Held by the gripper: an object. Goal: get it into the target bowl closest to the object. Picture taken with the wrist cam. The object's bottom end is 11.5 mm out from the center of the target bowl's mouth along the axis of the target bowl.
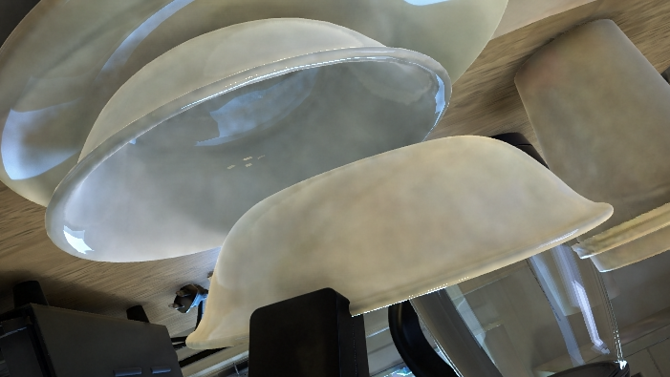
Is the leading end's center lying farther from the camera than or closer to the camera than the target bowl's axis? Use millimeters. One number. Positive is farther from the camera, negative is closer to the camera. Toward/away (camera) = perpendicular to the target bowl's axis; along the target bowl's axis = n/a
-1.3

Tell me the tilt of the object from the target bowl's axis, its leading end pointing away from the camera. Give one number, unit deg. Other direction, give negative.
-10

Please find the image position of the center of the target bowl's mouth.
x=268, y=179

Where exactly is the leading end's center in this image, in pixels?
x=358, y=174

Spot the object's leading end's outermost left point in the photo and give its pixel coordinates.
x=247, y=210

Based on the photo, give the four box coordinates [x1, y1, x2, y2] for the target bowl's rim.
[65, 63, 438, 258]

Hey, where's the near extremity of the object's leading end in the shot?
x=361, y=155

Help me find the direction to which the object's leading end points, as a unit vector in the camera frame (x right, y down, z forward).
[-0.31, -0.95, 0.07]

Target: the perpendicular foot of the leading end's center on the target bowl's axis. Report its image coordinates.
x=280, y=209

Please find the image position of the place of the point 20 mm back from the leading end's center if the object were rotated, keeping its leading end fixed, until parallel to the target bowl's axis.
x=383, y=227

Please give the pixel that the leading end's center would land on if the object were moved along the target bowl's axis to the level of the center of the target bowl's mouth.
x=345, y=145
